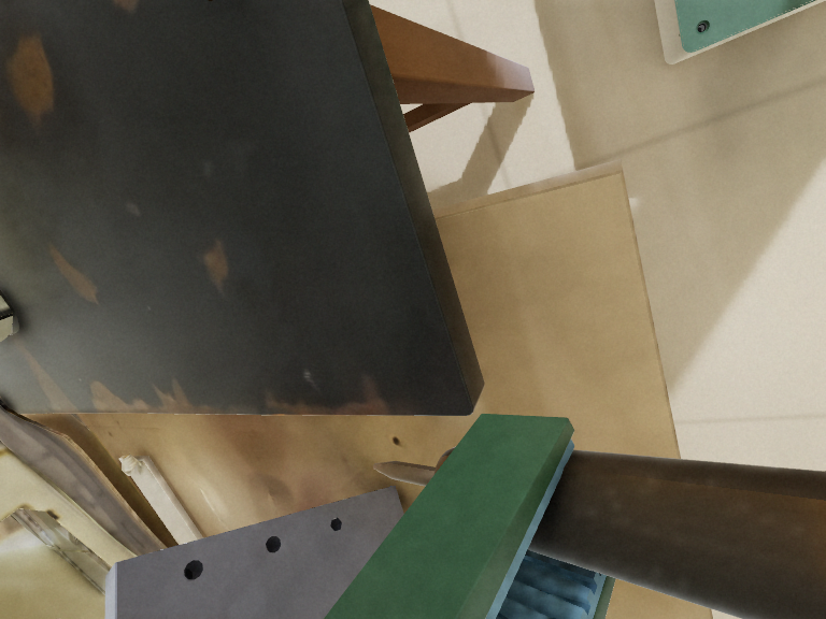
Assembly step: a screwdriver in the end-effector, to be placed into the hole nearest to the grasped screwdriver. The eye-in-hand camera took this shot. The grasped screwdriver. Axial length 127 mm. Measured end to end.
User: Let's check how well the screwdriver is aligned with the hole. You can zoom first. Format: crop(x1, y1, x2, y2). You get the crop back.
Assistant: crop(240, 330, 490, 580)
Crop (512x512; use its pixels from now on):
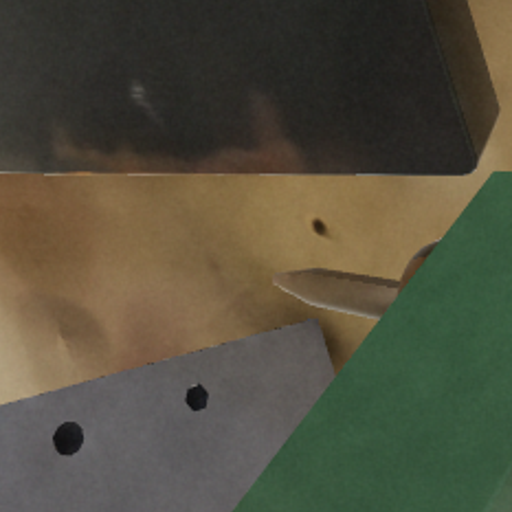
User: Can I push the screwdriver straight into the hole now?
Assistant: No. Tilt the screwdriver's back end 8° left and 24° up in the image, pivoting on its leading end. Shift the screwdriver 4 mm down in the image. Then slide it straight in.
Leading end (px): (276, 278)
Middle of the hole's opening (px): (68, 438)
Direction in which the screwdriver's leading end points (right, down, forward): [-0.64, 0.18, 0.75]
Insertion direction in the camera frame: [-0.57, 0.58, 0.58]
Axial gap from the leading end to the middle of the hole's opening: 93 mm
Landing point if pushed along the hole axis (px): (72, 418)
